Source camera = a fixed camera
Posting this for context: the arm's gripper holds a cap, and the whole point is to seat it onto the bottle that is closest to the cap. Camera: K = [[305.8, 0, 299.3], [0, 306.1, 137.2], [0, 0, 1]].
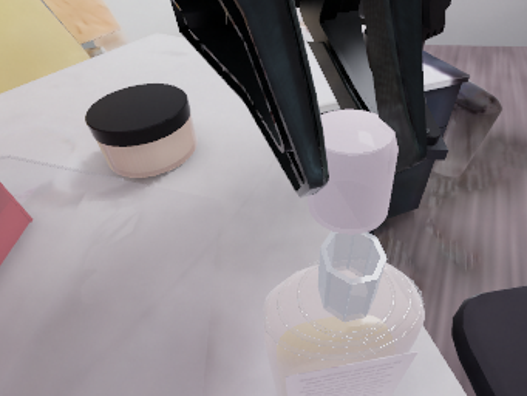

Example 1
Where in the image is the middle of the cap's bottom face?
(347, 202)
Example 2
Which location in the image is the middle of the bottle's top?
(353, 252)
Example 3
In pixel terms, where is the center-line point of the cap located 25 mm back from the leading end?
(351, 121)
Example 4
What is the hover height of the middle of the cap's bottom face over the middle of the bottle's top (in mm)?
7.1 mm
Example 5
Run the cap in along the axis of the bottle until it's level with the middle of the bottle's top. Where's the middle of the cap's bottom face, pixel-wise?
(345, 219)
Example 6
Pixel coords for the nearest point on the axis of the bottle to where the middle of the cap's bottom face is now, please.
(356, 235)
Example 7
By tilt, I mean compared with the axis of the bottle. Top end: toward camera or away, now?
away
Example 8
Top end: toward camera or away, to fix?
toward
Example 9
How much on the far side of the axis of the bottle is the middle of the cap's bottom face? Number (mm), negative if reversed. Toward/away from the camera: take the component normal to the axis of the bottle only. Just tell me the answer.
9.7
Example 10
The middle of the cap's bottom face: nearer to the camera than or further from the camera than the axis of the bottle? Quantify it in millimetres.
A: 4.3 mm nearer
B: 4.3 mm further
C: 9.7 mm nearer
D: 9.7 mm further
D
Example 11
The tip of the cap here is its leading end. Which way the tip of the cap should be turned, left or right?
It should be turned to the left.
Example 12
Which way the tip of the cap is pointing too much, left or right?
It points too much to the right.
